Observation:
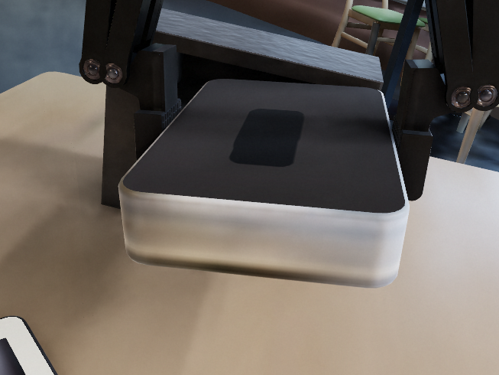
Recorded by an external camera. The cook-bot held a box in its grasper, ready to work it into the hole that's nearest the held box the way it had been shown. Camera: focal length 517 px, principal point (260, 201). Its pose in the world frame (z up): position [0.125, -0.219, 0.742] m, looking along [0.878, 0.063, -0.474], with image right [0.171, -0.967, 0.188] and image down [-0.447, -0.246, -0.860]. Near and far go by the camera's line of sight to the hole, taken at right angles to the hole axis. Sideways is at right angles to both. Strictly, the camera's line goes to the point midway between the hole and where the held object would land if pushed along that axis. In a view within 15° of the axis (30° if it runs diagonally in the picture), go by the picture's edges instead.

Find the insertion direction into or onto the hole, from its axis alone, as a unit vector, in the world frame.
[1.00, 0.01, 0.00]
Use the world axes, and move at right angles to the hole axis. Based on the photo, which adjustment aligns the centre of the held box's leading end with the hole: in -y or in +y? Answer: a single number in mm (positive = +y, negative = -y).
19.7
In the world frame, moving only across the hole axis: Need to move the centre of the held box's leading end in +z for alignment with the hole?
No
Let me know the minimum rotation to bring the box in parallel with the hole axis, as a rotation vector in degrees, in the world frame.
[0, 1, -1]
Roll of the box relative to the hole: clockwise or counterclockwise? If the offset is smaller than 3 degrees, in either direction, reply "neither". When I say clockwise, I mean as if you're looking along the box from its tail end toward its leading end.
Counterclockwise
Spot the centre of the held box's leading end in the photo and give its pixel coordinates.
(293, 106)
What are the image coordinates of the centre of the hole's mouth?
(239, 95)
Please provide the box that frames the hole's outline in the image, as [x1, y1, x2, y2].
[153, 47, 331, 141]
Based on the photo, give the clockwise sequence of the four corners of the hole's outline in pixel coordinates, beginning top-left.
(158, 47), (331, 87), (318, 141), (153, 102)
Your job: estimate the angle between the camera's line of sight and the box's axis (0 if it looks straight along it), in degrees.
18 degrees
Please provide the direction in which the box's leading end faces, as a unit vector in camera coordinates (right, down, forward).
[0.14, -0.46, 0.87]
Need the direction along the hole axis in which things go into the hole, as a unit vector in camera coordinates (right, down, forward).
[0.16, -0.45, 0.88]
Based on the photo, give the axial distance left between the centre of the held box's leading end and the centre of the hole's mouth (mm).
2.7 mm
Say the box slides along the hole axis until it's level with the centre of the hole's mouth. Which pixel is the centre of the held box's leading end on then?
(294, 104)
